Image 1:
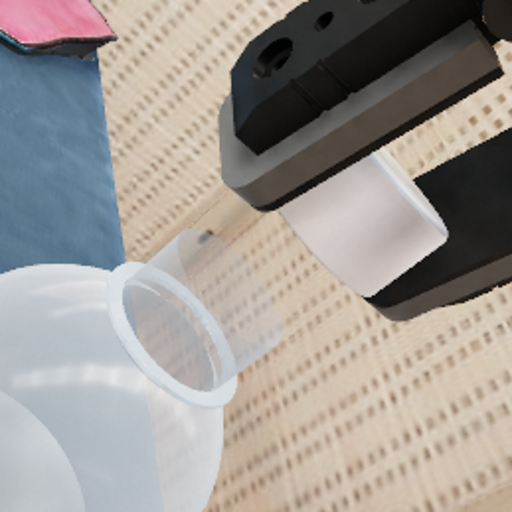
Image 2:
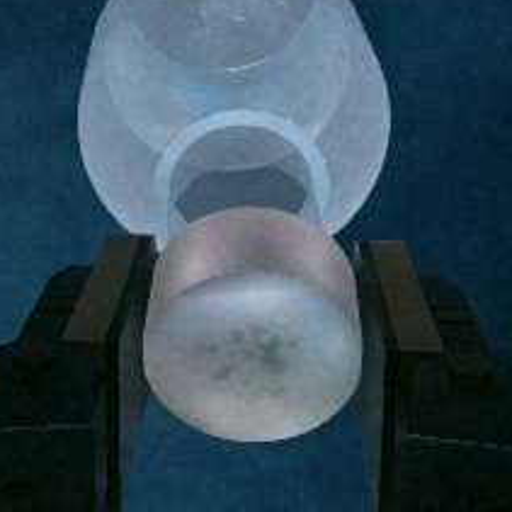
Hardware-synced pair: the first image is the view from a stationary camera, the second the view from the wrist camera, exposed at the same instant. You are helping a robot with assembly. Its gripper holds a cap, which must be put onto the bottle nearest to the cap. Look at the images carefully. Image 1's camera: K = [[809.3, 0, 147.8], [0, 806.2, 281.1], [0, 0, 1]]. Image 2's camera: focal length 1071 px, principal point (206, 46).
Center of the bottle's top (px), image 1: (176, 330)
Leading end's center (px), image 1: (310, 222)
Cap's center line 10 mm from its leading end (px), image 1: (361, 181)
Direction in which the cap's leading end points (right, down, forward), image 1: [-0.70, 0.60, 0.38]
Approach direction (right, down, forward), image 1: [-0.66, 0.59, 0.46]
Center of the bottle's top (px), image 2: (240, 190)
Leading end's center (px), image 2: (253, 292)
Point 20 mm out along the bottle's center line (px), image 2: (246, 252)
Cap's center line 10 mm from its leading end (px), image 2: (252, 337)
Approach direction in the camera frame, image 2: [-0.02, -0.36, 0.93]
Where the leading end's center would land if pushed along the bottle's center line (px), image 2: (242, 187)
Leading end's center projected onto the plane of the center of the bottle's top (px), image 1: (175, 332)
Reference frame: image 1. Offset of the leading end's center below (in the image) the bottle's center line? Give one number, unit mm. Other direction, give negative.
0
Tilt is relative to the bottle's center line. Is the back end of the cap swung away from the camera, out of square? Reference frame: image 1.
Yes
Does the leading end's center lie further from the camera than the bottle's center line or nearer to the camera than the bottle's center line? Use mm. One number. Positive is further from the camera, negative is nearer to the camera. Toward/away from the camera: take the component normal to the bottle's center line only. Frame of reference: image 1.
-1
